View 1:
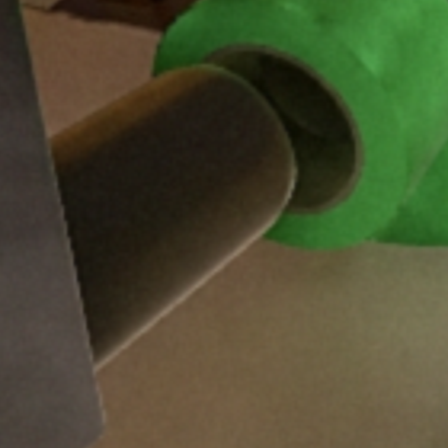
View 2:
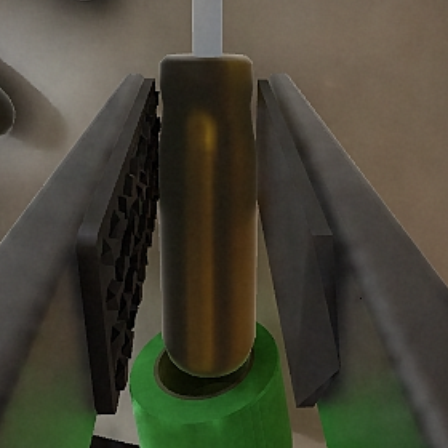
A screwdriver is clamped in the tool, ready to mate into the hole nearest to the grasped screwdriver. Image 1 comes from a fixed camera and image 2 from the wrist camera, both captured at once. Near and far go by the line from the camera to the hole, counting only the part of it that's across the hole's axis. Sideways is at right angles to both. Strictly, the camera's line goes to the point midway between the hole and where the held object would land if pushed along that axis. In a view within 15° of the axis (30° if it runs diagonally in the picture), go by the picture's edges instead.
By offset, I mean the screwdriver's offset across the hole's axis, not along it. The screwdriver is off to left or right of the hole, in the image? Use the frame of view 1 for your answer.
Left
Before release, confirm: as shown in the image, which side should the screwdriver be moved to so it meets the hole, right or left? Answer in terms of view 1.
Right
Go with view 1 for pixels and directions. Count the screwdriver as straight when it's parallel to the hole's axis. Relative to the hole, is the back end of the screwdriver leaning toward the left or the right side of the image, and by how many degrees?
Toward the left side, 8.0 degrees
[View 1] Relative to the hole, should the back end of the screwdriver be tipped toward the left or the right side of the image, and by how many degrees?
Toward the right side, 8.0 degrees
